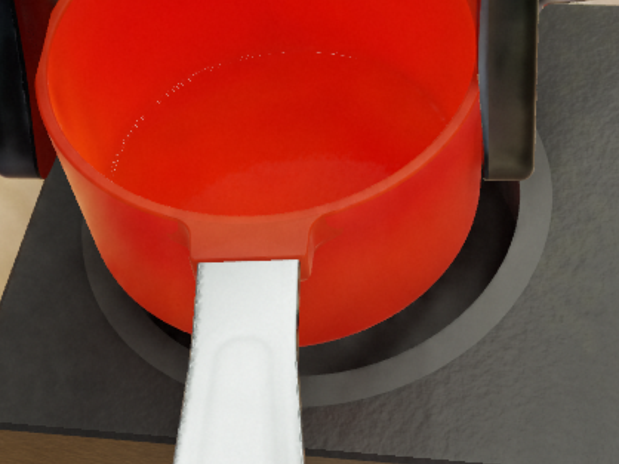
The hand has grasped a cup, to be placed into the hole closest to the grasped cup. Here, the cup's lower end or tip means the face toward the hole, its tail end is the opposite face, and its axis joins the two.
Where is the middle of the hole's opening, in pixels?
[316, 196]
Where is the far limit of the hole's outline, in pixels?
[279, 53]
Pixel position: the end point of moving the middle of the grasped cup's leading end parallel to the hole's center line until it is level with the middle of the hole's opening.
[292, 209]
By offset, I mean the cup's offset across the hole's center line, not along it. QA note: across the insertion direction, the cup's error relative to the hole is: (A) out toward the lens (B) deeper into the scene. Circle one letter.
A
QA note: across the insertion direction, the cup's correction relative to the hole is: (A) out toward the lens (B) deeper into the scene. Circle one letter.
B
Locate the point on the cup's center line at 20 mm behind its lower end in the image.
[272, 105]
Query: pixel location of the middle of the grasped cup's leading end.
[287, 189]
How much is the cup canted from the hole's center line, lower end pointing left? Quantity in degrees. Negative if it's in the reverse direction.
+3
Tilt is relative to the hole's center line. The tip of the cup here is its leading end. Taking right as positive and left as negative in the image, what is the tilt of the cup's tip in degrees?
-3°
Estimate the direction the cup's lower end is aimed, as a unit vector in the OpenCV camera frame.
[0.02, 0.60, 0.80]
